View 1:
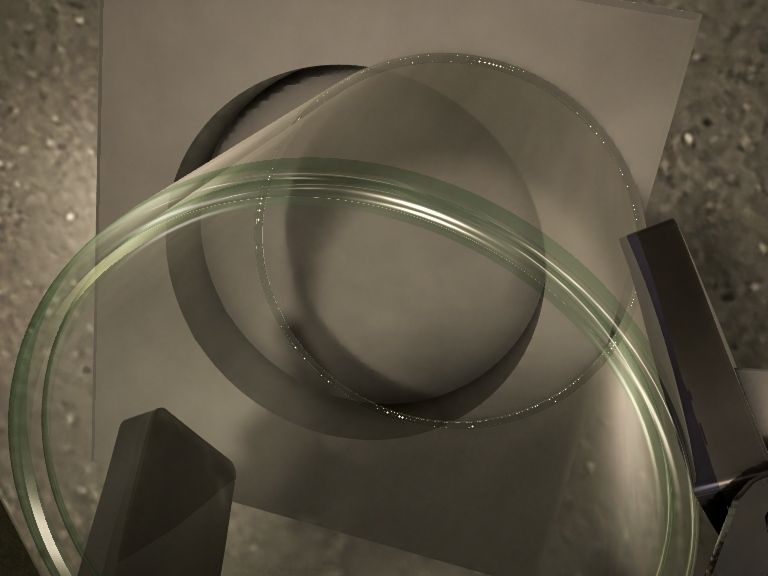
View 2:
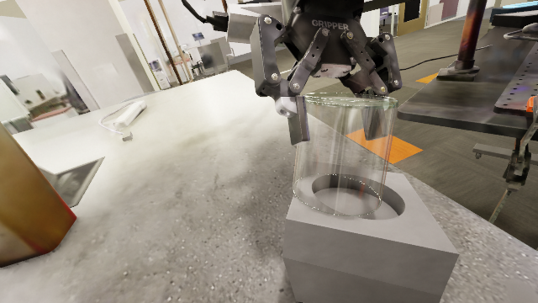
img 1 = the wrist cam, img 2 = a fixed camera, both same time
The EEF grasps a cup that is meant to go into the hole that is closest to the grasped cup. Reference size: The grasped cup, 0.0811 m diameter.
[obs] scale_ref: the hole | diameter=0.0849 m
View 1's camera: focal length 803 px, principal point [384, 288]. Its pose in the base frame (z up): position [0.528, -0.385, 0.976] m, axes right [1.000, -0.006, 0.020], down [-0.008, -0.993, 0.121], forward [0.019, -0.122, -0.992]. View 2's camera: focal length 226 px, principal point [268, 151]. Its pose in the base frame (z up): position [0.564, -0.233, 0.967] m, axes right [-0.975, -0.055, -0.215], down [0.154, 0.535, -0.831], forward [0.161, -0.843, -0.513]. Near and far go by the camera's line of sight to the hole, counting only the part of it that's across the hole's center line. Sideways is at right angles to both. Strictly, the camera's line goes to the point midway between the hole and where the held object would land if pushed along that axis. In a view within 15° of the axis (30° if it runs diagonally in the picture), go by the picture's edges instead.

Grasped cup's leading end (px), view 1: [442, 254]
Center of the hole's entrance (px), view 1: [345, 267]
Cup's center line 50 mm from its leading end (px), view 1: [395, 358]
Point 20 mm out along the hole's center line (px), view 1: [317, 299]
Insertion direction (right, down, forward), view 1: [0.23, -0.34, 0.91]
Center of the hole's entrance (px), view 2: [355, 192]
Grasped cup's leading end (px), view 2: [334, 192]
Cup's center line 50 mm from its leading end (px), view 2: [341, 142]
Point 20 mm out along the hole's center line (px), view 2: [359, 174]
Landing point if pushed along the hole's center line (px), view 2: [334, 193]
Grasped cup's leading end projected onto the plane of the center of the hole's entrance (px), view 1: [442, 253]

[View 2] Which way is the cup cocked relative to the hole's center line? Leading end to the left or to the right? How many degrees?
Right, 1°

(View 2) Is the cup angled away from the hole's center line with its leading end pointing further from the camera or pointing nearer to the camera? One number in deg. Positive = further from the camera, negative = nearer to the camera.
0

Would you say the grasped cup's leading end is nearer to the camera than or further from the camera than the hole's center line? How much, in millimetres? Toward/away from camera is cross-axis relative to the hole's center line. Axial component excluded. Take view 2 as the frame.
Nearer, 10.5 mm

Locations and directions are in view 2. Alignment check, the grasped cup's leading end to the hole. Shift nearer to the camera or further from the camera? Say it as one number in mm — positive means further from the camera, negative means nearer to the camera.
10.5
